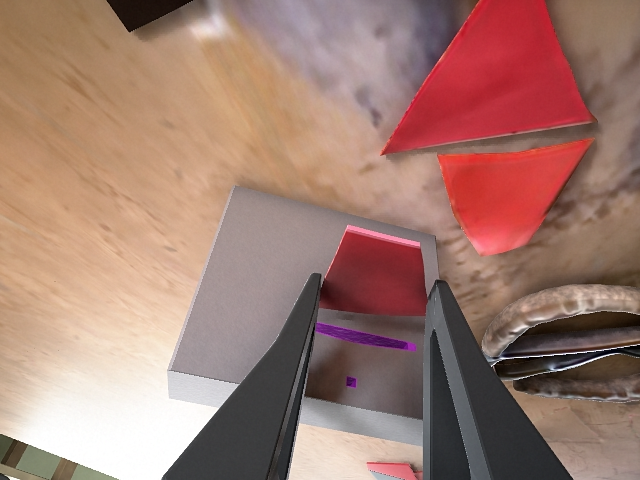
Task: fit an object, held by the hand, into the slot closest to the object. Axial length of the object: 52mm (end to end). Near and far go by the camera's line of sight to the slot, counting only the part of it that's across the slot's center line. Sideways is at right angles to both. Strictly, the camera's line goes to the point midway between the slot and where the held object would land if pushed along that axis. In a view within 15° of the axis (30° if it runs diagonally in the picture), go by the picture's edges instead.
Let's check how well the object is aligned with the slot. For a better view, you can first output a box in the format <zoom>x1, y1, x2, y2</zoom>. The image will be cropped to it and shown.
<zoom>210, 150, 530, 470</zoom>
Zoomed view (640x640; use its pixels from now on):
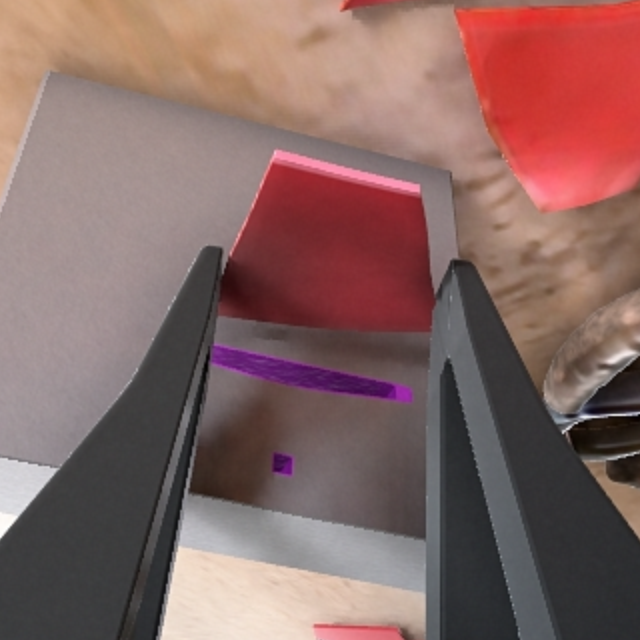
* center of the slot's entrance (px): (287, 372)
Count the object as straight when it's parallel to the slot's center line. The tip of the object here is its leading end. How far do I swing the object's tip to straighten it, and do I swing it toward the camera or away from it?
15°, toward the camera
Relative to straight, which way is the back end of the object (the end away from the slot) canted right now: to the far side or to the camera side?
Camera side
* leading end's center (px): (320, 323)
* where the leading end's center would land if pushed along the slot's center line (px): (299, 356)
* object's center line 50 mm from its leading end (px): (338, 170)
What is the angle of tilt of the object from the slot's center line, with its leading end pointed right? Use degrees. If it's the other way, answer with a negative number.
10
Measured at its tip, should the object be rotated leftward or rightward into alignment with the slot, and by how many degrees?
Leftward, 10°
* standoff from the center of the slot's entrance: 12.4 mm
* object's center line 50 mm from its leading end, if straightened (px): (439, 141)
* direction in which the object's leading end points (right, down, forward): [0.05, 0.55, 0.84]
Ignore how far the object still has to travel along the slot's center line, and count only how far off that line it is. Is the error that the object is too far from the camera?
Yes
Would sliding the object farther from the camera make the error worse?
Yes
